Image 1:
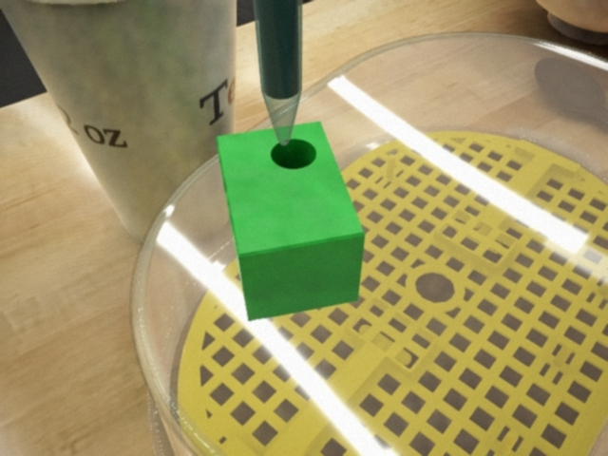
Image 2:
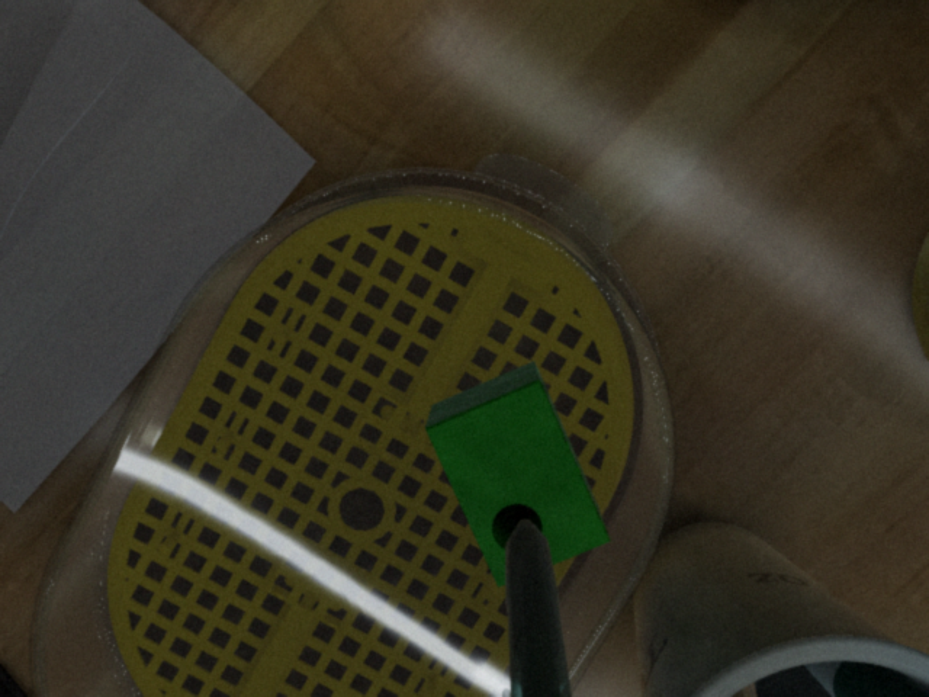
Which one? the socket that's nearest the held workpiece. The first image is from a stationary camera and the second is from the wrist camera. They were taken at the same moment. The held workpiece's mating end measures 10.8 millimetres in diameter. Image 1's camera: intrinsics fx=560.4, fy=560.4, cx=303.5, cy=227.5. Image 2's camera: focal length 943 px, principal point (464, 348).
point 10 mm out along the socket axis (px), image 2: (518, 541)
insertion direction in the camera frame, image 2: [0.03, -0.15, 0.99]
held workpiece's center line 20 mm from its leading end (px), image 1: (281, 82)

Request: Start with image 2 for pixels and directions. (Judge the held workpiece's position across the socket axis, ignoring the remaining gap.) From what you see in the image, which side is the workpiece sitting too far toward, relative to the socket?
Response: The right

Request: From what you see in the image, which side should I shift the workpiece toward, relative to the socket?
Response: The left
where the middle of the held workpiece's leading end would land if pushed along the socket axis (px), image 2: (524, 515)
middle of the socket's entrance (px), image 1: (293, 153)
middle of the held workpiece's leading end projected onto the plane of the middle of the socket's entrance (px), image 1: (284, 160)
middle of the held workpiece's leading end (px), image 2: (525, 524)
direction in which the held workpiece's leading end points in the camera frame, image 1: [0.00, 0.67, 0.74]
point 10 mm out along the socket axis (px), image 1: (292, 126)

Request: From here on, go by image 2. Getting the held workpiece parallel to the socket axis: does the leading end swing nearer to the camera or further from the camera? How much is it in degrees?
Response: 0.4° further

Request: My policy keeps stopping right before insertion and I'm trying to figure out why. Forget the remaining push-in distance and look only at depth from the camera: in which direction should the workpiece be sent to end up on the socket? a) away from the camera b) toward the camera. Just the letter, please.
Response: a

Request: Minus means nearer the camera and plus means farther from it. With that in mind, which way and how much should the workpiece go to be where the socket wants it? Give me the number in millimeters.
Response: +3.3 mm
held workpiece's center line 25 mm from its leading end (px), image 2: (528, 560)
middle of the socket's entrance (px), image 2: (517, 528)
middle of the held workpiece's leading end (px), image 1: (283, 143)
